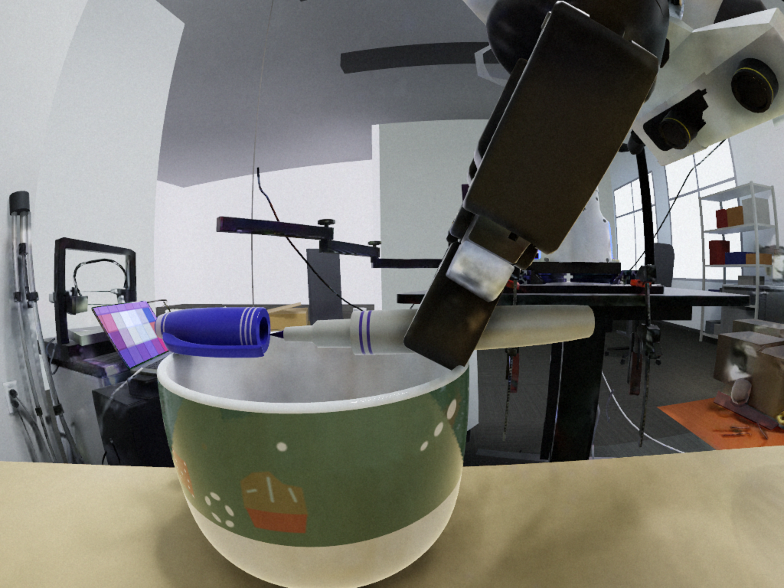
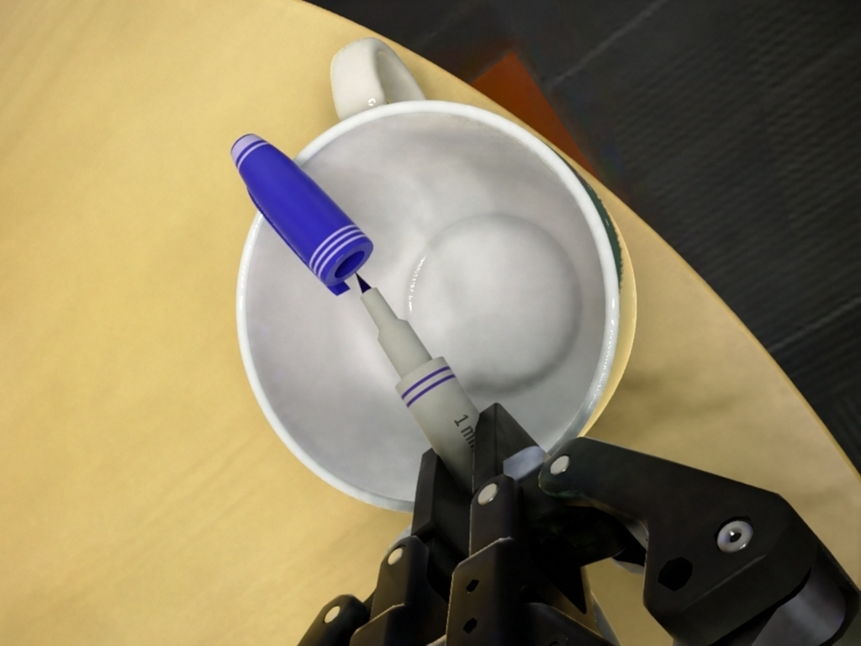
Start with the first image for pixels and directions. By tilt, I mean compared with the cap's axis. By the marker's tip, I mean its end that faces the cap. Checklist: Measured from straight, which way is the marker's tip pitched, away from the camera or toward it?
The tip is pitched 8° away from the camera.

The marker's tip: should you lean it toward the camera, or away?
toward

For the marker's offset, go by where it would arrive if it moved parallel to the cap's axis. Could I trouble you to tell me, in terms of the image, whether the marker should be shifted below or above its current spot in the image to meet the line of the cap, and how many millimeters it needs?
Above, 1.5 mm

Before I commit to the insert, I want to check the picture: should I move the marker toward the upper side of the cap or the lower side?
Move it toward the upper side in the picture.

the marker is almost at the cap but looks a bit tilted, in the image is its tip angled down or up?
its tip is angled down.
